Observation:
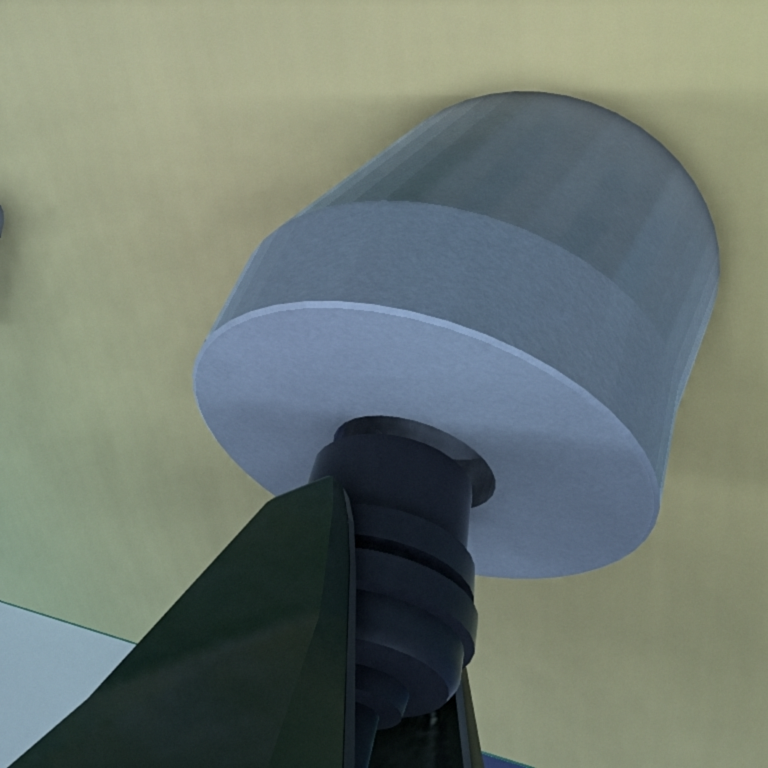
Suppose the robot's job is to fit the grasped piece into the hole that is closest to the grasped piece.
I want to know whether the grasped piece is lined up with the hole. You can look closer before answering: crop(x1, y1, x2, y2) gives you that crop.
crop(250, 350, 610, 710)
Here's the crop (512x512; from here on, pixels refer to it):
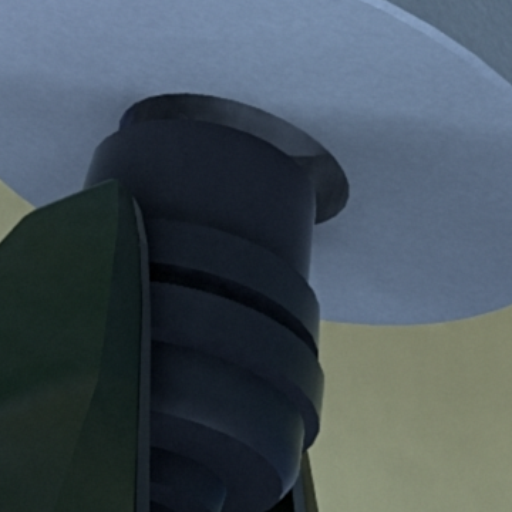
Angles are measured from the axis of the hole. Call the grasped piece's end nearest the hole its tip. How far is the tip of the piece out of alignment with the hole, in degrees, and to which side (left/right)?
7 degrees, left
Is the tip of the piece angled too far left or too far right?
Too far left
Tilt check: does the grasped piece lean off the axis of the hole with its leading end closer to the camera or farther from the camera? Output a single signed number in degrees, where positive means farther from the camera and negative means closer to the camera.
7
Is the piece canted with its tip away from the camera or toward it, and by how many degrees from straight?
Tip away from the camera, 7°
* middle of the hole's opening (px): (231, 164)
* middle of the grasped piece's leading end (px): (201, 189)
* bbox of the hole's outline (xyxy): [118, 93, 349, 227]
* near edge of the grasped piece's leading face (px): (221, 124)
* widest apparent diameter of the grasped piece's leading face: 231 px
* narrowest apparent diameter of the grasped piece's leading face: 127 px
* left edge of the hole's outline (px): (118, 123)
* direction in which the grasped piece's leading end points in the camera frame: [0.17, -0.76, 0.63]
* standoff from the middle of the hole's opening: 5 mm
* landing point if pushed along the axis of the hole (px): (212, 157)
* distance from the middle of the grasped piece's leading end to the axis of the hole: 3 mm
